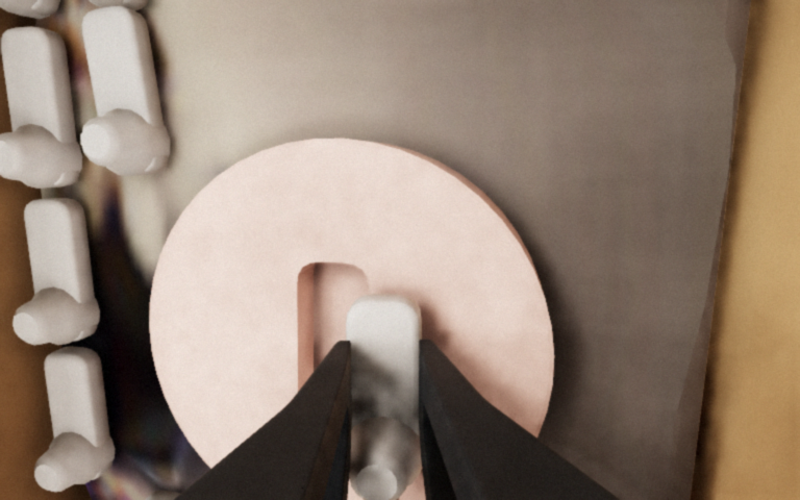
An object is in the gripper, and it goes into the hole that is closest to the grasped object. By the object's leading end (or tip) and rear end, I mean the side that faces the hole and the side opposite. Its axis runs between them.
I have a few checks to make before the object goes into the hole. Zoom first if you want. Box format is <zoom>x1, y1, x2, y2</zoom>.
<zoom>140, 60, 580, 500</zoom>
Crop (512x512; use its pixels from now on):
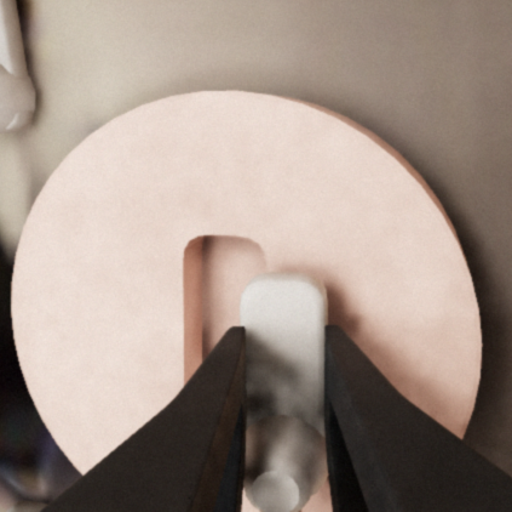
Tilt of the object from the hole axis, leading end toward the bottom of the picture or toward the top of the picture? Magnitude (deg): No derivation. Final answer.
up, 0.2 deg
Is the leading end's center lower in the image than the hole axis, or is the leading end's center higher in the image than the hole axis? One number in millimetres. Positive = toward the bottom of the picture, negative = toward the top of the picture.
4
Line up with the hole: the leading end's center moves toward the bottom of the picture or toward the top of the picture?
up
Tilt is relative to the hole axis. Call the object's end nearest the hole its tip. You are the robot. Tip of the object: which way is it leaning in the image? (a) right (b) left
b
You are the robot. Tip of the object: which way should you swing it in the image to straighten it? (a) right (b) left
a
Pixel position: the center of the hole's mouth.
(226, 342)
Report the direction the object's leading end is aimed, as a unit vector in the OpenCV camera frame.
[0.11, -0.18, 0.98]
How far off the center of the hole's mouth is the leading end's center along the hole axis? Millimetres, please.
6 mm
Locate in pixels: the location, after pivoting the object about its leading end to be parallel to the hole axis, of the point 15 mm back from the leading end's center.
(269, 411)
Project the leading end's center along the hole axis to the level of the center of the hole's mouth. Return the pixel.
(293, 364)
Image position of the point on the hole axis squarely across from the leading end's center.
(217, 352)
